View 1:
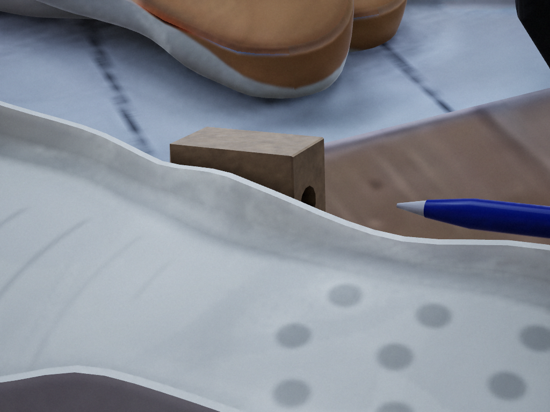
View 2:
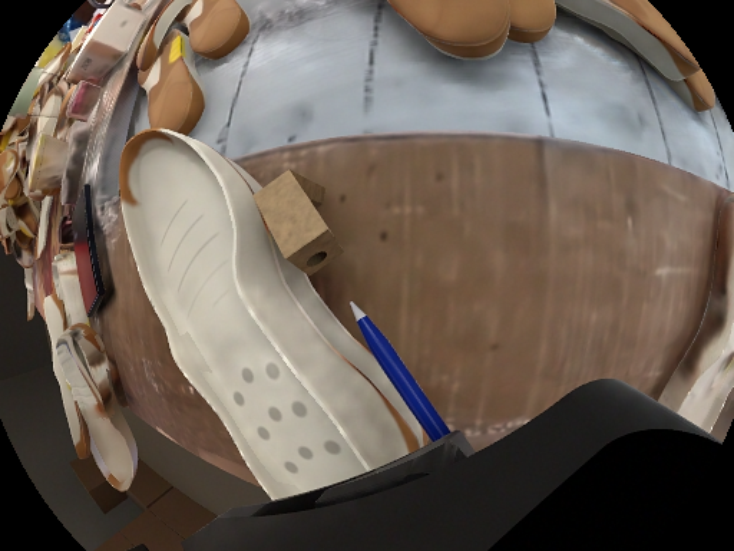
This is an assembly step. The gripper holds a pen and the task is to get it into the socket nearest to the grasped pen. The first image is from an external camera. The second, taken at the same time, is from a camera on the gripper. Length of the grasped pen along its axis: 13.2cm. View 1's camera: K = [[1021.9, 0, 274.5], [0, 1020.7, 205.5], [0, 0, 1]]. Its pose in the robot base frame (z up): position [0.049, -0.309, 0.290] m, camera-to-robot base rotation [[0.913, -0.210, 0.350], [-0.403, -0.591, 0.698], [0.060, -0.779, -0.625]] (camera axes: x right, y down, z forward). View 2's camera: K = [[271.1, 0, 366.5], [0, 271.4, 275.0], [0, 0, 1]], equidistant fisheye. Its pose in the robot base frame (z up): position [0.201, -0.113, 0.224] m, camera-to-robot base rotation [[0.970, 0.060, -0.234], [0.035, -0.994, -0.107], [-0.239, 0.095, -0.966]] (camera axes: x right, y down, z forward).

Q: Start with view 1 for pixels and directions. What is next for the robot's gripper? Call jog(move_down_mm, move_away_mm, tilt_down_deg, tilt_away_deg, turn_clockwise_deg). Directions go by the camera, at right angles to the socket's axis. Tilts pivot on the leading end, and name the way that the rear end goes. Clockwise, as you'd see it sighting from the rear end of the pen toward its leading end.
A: jog(2.5, -2.0, 0, 0, 0)
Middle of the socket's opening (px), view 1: [308, 204]
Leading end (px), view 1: [397, 205]
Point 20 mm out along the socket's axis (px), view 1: [377, 212]
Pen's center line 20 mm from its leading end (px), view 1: [472, 213]
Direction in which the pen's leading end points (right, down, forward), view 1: [-0.89, -0.11, 0.44]
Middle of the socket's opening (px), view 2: [316, 259]
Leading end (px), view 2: [351, 302]
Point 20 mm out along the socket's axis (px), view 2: [340, 297]
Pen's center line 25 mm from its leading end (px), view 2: [386, 356]
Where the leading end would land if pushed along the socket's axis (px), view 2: [320, 254]
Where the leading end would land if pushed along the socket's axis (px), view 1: [312, 195]
